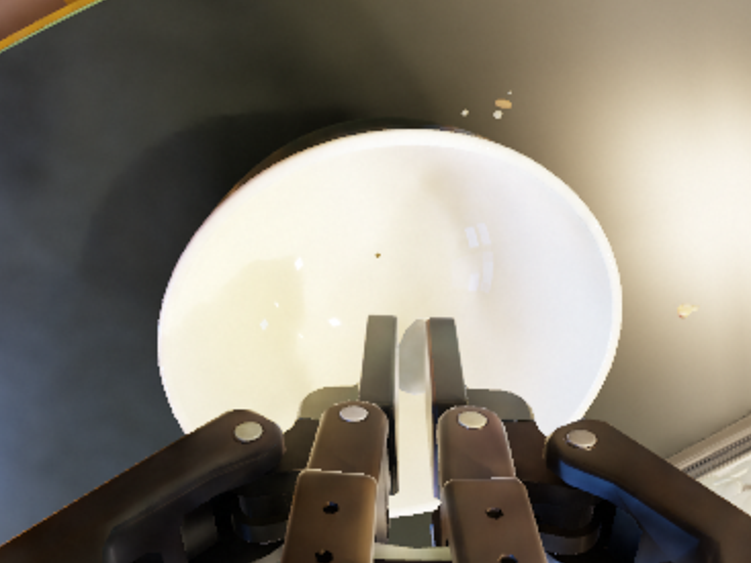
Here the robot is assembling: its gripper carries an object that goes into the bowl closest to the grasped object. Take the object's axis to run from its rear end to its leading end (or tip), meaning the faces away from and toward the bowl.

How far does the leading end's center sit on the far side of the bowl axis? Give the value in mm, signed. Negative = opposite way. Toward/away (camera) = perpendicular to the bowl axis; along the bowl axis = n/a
-6.4

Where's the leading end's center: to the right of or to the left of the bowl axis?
Right

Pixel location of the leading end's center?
(418, 353)

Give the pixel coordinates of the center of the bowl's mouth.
(398, 359)

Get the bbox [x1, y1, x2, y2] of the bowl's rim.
[168, 146, 613, 513]

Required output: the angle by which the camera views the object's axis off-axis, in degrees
33

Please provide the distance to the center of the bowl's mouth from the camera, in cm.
19.2 cm

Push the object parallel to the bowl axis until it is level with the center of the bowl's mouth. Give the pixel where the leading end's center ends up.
(412, 333)

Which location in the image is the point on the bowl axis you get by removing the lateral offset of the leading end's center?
(403, 380)

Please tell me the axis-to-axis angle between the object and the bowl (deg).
6
